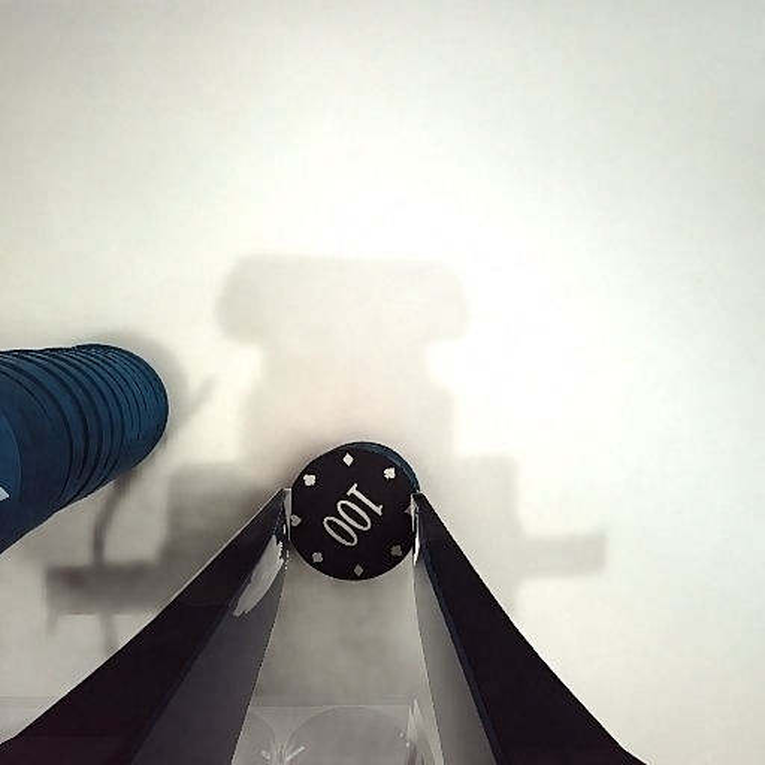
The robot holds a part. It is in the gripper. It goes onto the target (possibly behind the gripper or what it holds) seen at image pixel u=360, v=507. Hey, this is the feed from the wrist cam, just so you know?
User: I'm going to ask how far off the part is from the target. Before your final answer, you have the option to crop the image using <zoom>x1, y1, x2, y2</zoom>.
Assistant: <zoom>240, 370, 470, 600</zoom>
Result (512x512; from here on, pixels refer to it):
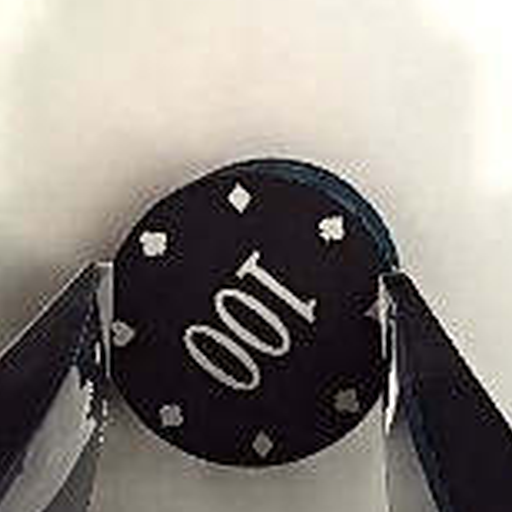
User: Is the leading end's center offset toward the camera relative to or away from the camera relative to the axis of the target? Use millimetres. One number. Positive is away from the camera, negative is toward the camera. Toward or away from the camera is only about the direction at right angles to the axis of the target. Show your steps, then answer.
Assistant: Leading end at (252, 313), target at (267, 305)
Gap along the axis ≈ 5.7 mm
Pushed straight on, it lands at (250, 299)
Its miss has a component of 9.8 px toward the camera
Scale that way ≈ 7.2 px/mm
Offset = 9.8 / 7.2 = 1.4 mm
=> -1.4
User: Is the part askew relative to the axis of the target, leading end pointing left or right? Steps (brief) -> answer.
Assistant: Leading end at (252, 313)
10 mm back along its center line: (246, 348)
If it were straight, that would be at (257, 342)
The difference has a component of 11.7 px left
At about 8.52 px/mm, that's 11.7 / 8.52 = 1.4 mm
Its back end leans asin(1.4 / 10) = 8° that way, so its leading end points right
=> right
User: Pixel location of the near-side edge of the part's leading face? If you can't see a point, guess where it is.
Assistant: (226, 170)
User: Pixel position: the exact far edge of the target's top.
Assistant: (292, 442)
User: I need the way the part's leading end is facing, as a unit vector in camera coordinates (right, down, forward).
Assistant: [0.00, -0.06, 1.00]
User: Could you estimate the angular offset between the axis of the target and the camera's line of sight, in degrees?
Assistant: 19°
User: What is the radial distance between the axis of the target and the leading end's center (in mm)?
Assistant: 2.6 mm
